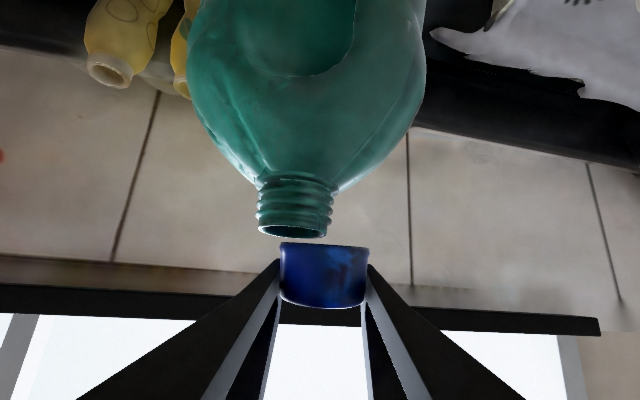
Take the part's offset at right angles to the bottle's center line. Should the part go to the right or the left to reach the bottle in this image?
The left

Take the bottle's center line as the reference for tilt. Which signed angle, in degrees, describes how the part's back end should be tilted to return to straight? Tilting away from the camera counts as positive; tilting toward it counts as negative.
-9°

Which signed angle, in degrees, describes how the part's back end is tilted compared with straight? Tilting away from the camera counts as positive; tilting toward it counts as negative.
+9°
